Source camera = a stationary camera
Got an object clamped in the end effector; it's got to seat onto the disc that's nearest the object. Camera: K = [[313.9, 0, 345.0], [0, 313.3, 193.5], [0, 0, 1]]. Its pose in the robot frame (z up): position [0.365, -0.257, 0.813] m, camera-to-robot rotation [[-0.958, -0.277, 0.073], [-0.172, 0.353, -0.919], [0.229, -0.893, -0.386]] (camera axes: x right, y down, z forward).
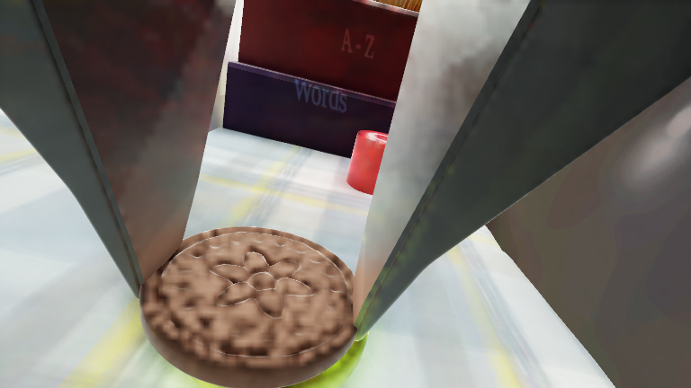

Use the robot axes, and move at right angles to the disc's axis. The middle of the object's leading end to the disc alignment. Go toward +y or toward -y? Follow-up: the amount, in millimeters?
-y, 3.9 mm
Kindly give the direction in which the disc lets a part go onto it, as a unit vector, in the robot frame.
[0.00, 0.00, -1.00]
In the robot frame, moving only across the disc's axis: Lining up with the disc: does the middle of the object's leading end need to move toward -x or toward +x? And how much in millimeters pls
-x, 4.4 mm
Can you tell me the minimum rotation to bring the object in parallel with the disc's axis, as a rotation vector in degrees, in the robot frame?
[0, 1, 0]
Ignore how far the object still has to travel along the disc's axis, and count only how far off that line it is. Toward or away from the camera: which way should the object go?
Away from the camera
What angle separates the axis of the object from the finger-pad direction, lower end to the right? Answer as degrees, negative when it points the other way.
-1
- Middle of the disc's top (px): (282, 299)
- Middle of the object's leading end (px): (259, 299)
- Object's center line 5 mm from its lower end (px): (262, 282)
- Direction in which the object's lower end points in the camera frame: [-0.24, 0.89, 0.39]
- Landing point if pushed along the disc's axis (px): (258, 304)
